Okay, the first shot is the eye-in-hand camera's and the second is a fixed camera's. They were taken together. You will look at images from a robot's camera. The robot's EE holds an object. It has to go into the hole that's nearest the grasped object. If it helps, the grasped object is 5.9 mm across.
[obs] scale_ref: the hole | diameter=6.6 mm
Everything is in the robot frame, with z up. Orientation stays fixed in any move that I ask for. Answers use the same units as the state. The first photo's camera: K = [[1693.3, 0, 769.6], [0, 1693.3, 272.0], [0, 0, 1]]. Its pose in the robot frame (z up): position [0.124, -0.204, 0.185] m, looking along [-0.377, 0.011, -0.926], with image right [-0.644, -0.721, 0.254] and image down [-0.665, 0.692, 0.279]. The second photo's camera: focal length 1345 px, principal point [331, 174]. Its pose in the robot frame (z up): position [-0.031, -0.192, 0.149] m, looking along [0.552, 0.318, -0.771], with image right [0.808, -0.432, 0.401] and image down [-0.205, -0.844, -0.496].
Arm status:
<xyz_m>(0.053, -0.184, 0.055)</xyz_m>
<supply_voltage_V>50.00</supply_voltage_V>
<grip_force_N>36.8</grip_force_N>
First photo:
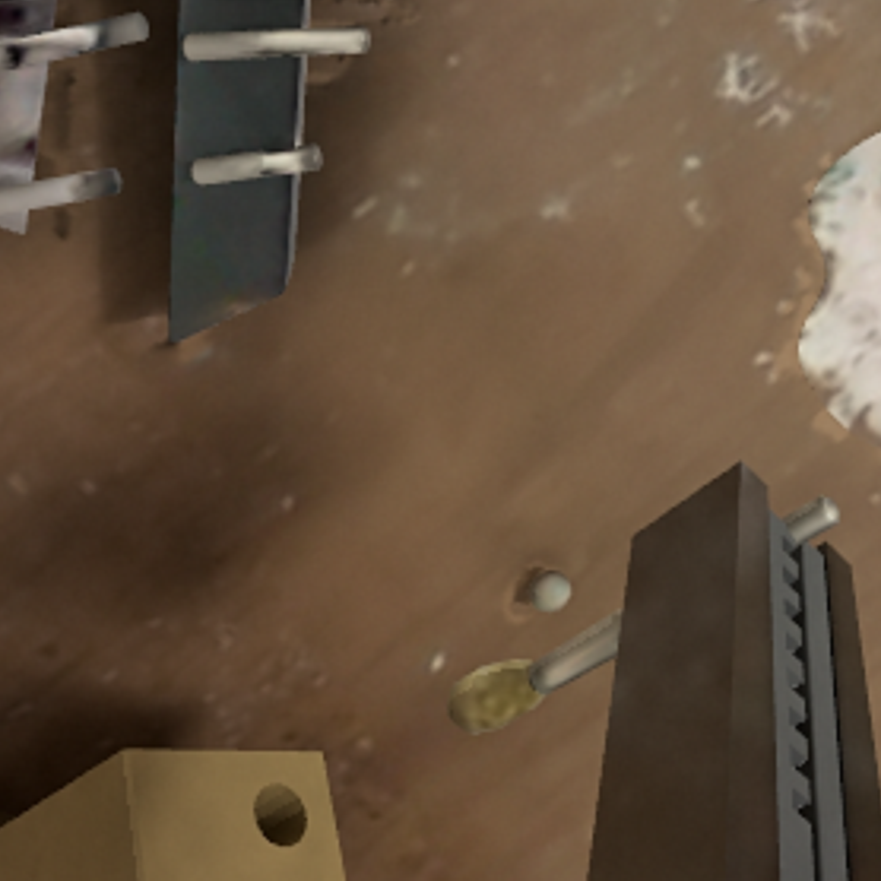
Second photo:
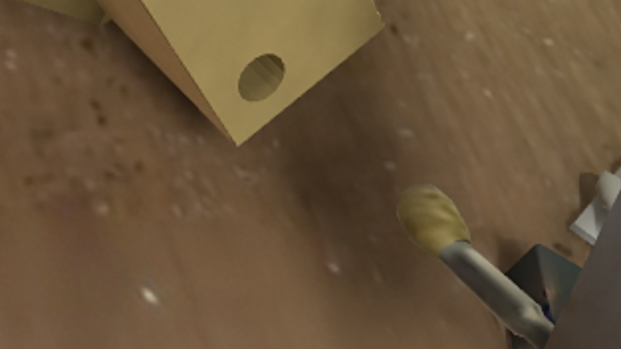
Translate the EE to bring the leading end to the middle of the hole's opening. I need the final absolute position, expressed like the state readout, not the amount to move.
(0.052, -0.160, 0.042)

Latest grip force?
36.8 N

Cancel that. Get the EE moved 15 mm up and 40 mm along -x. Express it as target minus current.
(-0.040, 0.000, 0.015)
